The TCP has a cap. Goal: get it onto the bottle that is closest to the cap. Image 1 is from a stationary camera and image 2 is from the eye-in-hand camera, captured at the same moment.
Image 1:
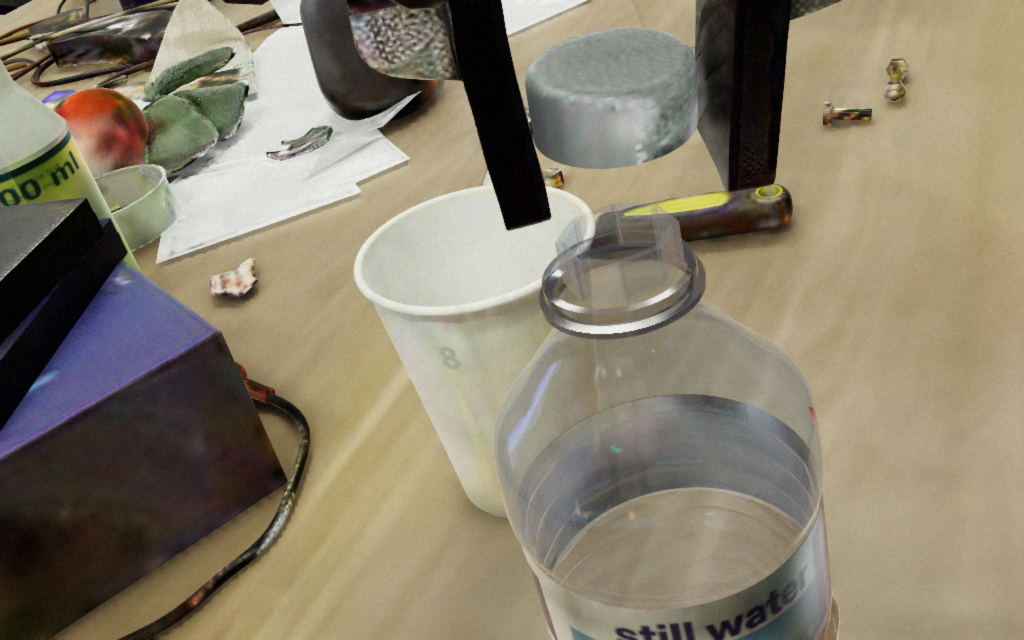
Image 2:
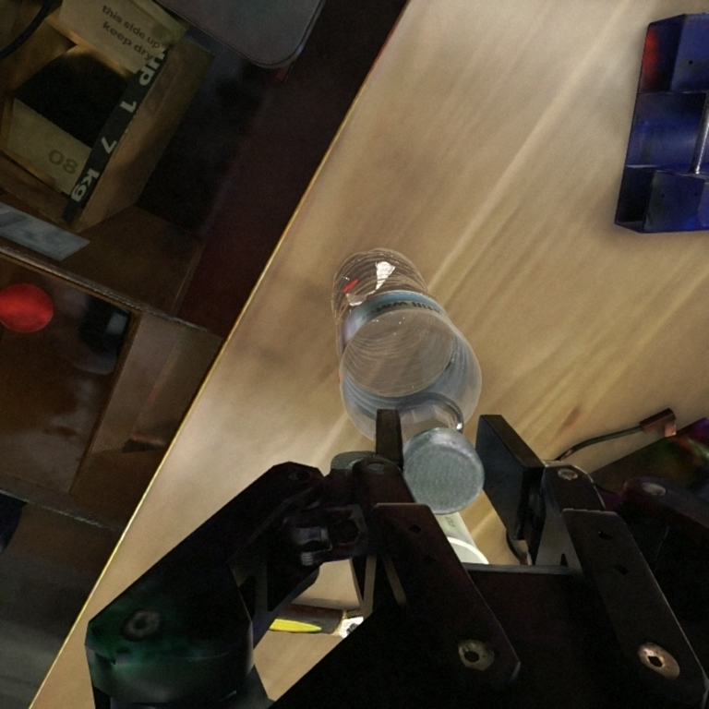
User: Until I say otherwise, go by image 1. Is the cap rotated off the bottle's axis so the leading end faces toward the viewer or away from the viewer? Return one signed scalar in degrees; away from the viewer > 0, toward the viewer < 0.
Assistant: 4

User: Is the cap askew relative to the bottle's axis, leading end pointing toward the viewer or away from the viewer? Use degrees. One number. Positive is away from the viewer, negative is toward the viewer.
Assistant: 4

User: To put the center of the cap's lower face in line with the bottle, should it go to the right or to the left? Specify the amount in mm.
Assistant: 3 mm left

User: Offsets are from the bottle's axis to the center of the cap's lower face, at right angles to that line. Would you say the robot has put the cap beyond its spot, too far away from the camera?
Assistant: No

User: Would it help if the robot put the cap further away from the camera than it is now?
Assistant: Yes

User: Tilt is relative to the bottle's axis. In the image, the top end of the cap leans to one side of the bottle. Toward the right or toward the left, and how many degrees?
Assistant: Toward the right, 3°
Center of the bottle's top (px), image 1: (616, 232)
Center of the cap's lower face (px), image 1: (614, 126)
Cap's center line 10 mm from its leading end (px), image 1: (607, 66)
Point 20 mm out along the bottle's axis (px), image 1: (595, 126)
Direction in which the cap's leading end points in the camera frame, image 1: [0.17, 0.78, 0.60]
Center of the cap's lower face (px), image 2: (437, 463)
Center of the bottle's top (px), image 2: (430, 440)
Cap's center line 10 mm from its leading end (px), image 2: (443, 481)
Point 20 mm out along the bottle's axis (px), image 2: (441, 474)
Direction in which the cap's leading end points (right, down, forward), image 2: [-0.02, -0.36, 0.93]
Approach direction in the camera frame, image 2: [-0.06, -0.42, 0.91]
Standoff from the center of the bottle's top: 22 mm
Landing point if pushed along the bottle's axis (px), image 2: (425, 426)
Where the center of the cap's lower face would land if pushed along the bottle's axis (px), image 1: (636, 246)
